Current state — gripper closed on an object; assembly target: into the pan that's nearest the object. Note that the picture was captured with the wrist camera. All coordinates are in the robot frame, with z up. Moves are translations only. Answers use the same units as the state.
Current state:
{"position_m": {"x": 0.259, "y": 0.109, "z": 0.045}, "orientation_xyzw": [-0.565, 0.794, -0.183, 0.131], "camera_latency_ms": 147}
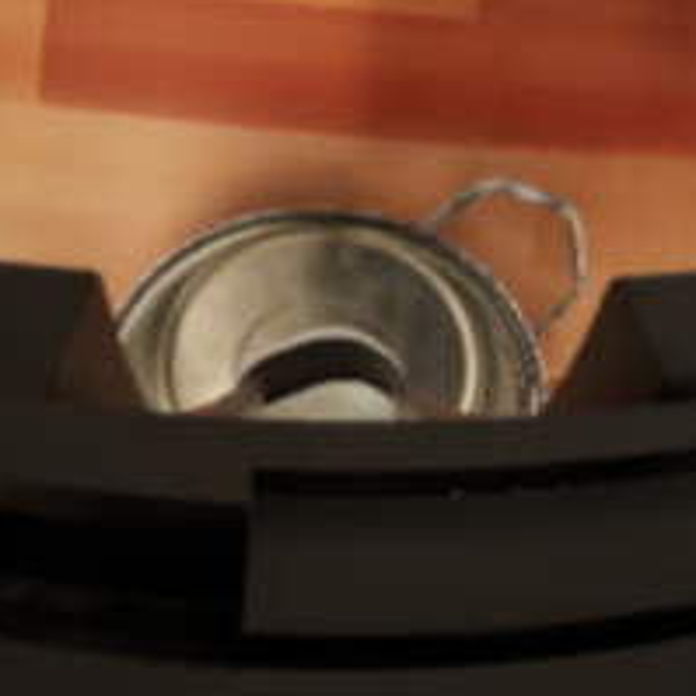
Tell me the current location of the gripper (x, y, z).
{"x": 0.259, "y": 0.109, "z": 0.045}
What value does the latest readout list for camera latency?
147 ms
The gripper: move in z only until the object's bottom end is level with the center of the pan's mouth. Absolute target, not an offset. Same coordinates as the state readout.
{"x": 0.259, "y": 0.109, "z": 0.042}
